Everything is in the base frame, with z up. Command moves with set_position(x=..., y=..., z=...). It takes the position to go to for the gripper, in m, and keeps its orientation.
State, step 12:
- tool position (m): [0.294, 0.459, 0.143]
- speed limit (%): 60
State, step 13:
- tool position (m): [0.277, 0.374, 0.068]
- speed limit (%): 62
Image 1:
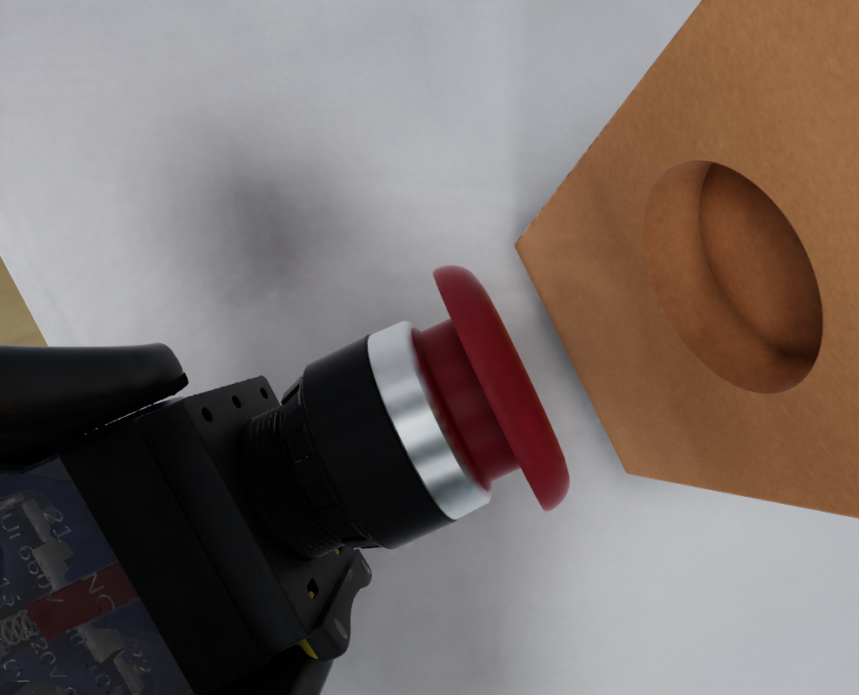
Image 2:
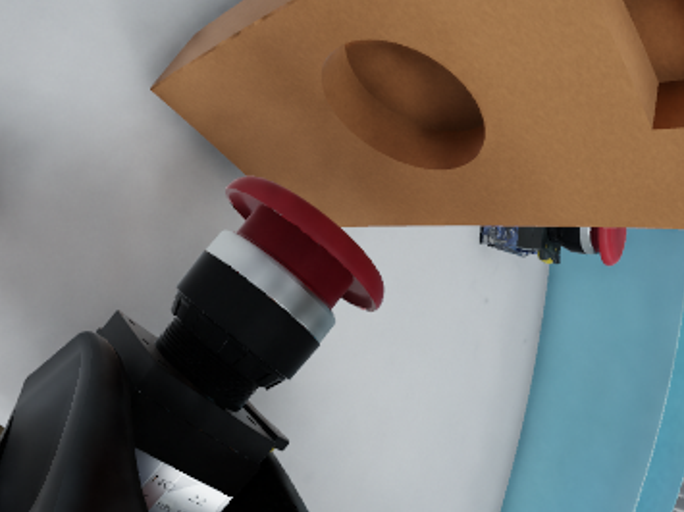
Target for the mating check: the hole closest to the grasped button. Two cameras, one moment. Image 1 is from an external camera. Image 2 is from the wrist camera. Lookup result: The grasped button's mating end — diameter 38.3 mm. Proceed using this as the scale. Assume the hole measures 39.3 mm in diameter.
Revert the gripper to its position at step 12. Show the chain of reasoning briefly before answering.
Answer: Now at [0.277, 0.374, 0.068]
Move by [0.017, 0.085, 0.075]
x: 0.277 + 0.017 = 0.294
y: 0.374 + 0.085 = 0.459
z: 0.068 + 0.075 = 0.143
Answer: set_position(x=0.294, y=0.459, z=0.143)
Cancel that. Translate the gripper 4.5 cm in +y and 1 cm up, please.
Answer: set_position(x=0.277, y=0.419, z=0.078)
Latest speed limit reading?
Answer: 62%
